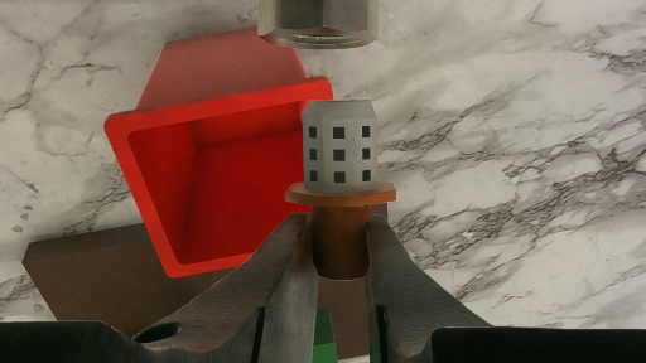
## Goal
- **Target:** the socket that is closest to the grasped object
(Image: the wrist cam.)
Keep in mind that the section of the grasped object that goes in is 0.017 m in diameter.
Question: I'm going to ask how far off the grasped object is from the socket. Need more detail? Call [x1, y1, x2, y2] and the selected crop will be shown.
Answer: [220, 23, 560, 363]
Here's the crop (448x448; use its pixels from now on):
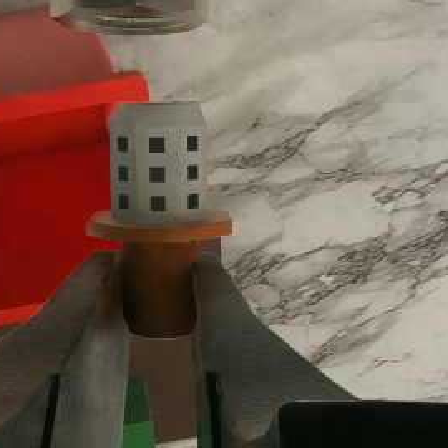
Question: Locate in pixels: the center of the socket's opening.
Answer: [130, 25]
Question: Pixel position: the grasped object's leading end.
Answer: [158, 102]
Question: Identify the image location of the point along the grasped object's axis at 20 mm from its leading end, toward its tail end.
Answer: [160, 213]
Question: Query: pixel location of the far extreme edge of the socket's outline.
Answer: [130, 33]
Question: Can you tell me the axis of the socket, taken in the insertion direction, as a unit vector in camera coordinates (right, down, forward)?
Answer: [0.01, -1.00, -0.08]
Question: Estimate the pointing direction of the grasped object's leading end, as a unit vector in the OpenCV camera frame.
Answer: [-0.02, -0.99, -0.15]
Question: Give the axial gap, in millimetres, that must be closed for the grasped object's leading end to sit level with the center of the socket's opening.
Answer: 13.4 mm
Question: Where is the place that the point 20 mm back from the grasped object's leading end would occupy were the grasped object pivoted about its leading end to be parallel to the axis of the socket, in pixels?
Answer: [156, 214]
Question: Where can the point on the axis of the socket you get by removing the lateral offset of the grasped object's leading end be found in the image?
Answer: [129, 101]
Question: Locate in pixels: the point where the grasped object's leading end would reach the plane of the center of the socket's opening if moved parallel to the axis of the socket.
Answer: [159, 25]
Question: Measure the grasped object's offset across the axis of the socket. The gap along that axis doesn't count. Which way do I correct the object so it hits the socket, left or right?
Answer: left
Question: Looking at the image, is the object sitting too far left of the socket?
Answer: No
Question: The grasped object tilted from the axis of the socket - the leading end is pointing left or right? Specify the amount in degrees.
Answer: left, 2°
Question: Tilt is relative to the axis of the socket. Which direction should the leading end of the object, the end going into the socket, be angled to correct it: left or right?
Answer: right
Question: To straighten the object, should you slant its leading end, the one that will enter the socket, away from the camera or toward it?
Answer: away
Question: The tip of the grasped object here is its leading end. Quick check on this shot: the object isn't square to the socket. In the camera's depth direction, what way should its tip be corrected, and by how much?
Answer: Away from the camera, 4°
